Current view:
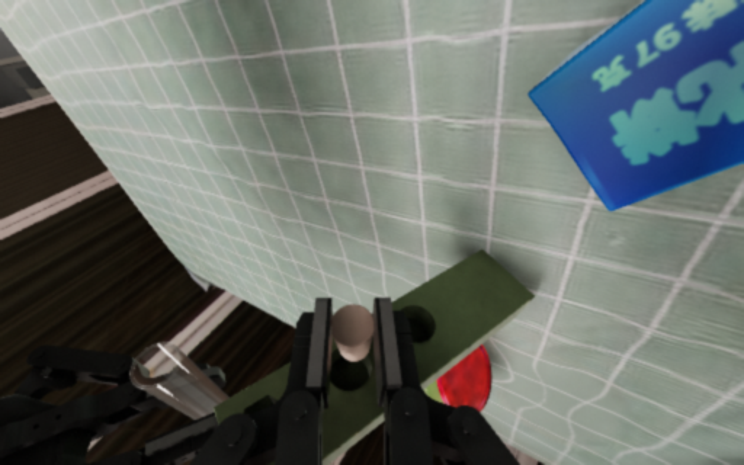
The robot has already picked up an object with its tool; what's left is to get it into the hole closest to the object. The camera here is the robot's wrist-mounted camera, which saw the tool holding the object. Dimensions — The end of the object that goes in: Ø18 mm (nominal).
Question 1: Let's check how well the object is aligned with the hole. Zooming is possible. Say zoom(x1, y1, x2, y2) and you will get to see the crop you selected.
zoom(270, 270, 420, 420)
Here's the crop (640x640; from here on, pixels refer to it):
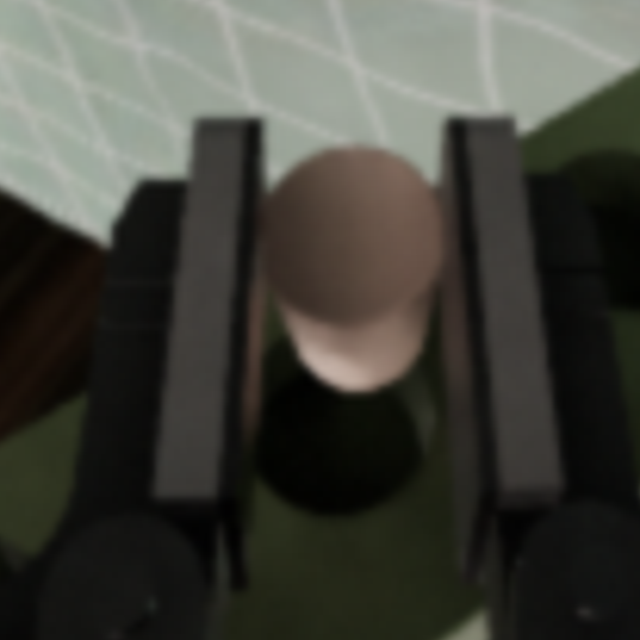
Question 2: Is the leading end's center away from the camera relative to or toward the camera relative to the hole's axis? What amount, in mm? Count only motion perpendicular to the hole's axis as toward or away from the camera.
Away, 9 mm
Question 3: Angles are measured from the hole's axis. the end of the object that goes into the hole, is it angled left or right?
right
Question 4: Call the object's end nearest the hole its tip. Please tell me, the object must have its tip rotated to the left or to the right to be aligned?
To the left.
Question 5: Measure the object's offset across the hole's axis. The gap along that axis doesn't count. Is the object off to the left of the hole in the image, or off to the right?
It's off to the right.
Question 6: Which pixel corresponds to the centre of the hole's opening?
(337, 412)
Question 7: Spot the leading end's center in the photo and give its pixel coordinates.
(360, 321)
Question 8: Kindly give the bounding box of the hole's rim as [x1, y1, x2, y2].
[240, 318, 432, 516]
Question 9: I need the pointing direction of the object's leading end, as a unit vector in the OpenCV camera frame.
[-0.01, 0.63, 0.77]
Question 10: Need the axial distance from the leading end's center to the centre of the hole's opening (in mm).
6 mm
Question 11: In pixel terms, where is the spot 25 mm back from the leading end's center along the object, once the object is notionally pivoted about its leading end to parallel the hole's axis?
(370, 225)
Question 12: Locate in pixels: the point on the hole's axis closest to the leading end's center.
(338, 395)
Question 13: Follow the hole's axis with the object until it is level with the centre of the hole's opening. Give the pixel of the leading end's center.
(358, 340)
